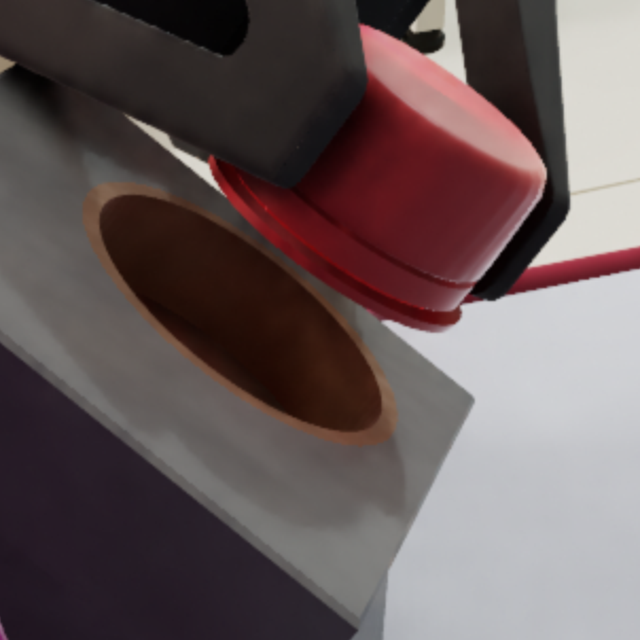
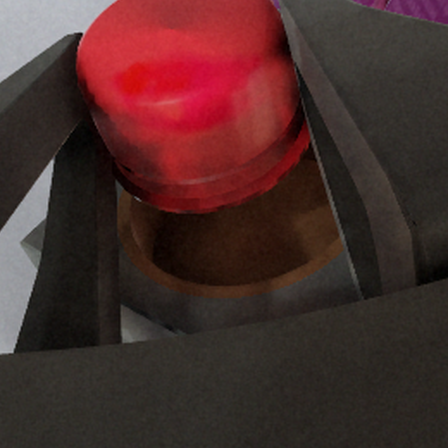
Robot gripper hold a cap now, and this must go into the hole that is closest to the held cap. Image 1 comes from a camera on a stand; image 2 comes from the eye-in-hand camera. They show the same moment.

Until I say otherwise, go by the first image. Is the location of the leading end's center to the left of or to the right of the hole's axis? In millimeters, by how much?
2.8 mm right
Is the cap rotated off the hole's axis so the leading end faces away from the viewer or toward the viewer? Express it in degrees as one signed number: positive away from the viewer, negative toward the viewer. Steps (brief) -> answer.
Leading end at [330, 242]
20 mm back along its center line: [435, 96]
If it were straight, that would be at [441, 104]
The difference has a component of 2.6 px away from the viewer
At about 2.37 px/mm, that's 2.6 / 2.37 = 1.1 mm
Its tail end leans asin(1.1 / 20) = 3° that way, so its leading end points toward the viewer
So: -3
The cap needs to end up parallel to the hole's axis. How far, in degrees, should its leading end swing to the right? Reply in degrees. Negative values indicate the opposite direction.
-3
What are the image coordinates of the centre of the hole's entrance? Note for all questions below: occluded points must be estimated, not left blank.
[243, 310]
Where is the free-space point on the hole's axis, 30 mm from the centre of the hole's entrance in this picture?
[406, 105]
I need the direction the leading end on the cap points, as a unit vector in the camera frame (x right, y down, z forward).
[-0.56, 0.77, 0.31]
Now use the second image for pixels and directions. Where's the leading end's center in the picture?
[210, 131]
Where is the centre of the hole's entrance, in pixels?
[243, 189]
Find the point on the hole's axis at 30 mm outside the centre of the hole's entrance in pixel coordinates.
[194, 47]
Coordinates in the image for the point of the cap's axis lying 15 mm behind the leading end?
[184, 61]
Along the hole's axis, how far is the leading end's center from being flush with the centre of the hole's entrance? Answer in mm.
12.6 mm
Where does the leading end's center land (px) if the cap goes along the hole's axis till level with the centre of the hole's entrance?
[230, 184]
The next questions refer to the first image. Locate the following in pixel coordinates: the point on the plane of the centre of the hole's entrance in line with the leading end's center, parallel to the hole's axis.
[262, 326]
